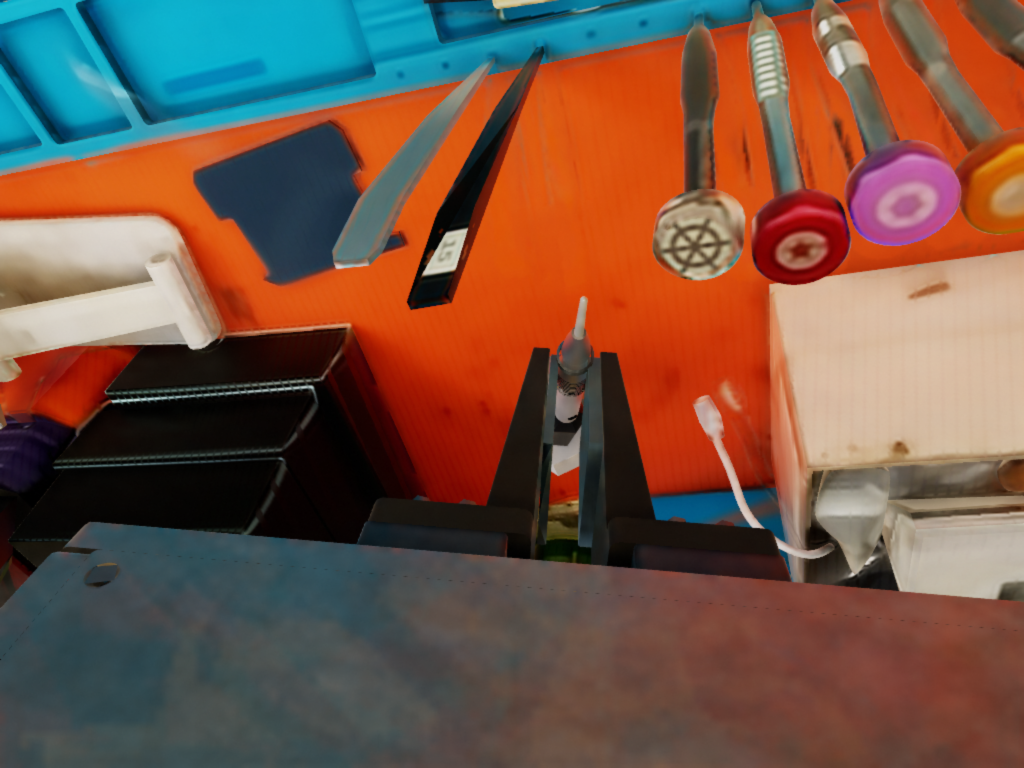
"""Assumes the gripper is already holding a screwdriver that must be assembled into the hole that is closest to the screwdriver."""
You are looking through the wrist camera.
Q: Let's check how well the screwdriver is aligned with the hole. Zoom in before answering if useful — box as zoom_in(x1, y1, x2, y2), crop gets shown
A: zoom_in(520, 330, 660, 470)
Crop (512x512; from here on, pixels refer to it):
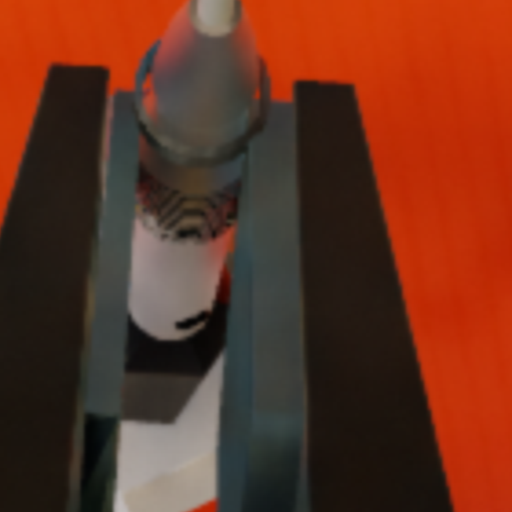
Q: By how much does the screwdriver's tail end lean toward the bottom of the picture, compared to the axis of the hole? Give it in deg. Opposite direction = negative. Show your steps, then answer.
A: Leading end at (168, 310)
50 mm back along its center line: (185, 202)
If it were straight, that would be at (127, 162)
The difference has a component of 41.0 px toward the bottom of the picture
At about 12.12 px/mm, that's 41.0 / 12.12 = 3.4 mm
Its tail end leans asin(3.4 / 50) = 4° that way, so its leading end points toward the top of the picture
Final answer: 4
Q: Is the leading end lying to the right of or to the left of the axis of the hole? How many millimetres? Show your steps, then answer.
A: Leading end at (168, 310), hole at (133, 342)
Gap along the axis ≈ 2.5 mm
Pushed straight in, it lands at (169, 316)
Its miss has a component of 37.2 px to the right
Scale that way ≈ 10.1 px/mm
Offset = 37.2 / 10.1 = 3.7 mm
Final answer: 3.7 mm right
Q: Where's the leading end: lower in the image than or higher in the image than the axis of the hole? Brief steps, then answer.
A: Leading end at (168, 310), hole at (133, 342)
Gap along the axis ≈ 2.5 mm
Pushed straight in, it lands at (169, 316)
Its miss has a component of 25.0 px toward the top of the picture
Scale that way ≈ 9.84 px/mm
Offset = 25.0 / 9.84 = 2.5 mm
Final answer: Higher
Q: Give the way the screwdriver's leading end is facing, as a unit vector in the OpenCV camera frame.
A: [0.05, 0.21, 0.98]
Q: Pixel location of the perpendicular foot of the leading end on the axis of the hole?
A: (131, 336)
